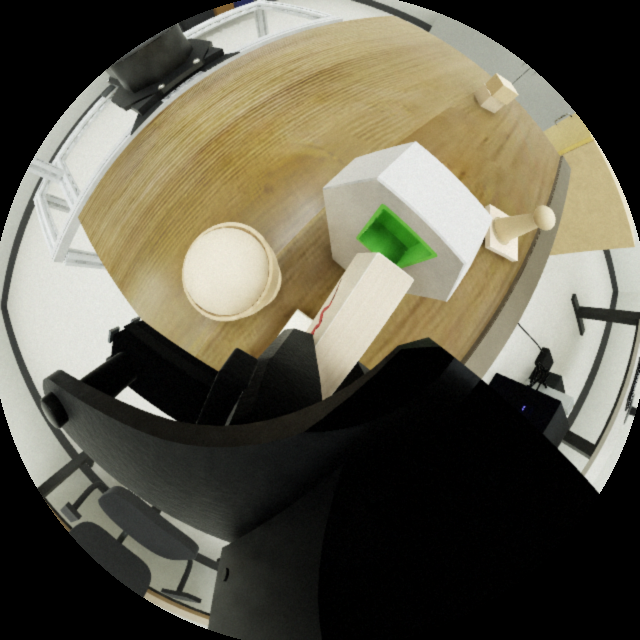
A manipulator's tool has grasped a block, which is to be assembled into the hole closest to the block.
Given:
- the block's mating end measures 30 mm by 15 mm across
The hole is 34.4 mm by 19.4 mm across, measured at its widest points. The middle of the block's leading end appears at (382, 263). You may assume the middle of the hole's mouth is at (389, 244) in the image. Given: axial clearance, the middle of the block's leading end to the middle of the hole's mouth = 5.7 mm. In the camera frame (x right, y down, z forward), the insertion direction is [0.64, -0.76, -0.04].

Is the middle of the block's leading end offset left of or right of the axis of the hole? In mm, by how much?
right, 2.5 mm
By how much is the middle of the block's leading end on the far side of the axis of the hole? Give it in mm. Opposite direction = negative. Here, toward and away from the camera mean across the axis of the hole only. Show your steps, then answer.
Leading end at (382, 263), hole at (389, 244)
Gap along the axis ≈ 5.7 mm
Pushed straight in, it lands at (391, 252)
Its miss has a component of 4.7 px farther from the camera
Scale that way ≈ 1.05 px/mm
Offset = 4.7 / 1.05 = 4.5 mm
So: 4.5
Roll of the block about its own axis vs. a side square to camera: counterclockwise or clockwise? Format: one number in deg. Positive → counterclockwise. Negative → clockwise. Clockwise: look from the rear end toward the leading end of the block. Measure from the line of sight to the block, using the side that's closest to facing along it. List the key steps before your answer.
Across its leading end, its midline runs from (366, 251) to (397, 275)
Square to the camera, that would run from (365, 252) to (399, 275)
So it's rolled about 16° clockwise
So: -16
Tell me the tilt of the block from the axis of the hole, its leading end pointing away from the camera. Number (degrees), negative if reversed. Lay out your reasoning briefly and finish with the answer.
If it were straight, the block would be seen about 71° from end-on
It's seen about 82° from end-on
Its rear end leans 82 - 71 = 11° farther from the camera, so its leading end points closer to the camera
So: -11
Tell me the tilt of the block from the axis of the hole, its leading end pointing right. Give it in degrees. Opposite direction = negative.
-6
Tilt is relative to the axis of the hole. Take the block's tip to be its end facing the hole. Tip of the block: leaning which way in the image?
Left
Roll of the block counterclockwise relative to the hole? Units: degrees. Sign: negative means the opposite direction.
-7
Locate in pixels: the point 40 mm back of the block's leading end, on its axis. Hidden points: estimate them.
(323, 351)
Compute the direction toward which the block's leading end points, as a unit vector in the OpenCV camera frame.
[0.54, -0.82, -0.21]
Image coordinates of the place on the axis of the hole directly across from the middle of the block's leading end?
(379, 256)
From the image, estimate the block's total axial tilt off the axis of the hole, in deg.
12 degrees
